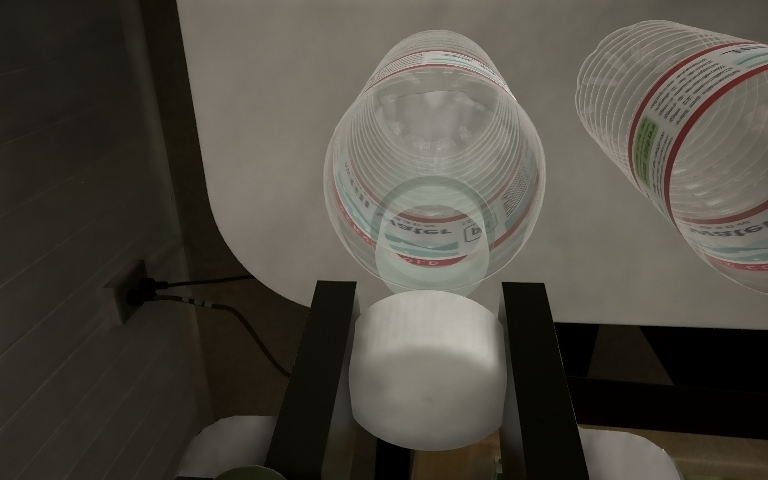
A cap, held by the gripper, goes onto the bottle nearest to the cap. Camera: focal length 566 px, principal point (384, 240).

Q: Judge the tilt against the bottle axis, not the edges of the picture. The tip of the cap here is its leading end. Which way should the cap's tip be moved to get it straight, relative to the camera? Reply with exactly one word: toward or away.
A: away
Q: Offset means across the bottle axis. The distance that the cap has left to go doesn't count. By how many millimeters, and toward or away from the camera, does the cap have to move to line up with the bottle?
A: 5.2 mm toward the camera.
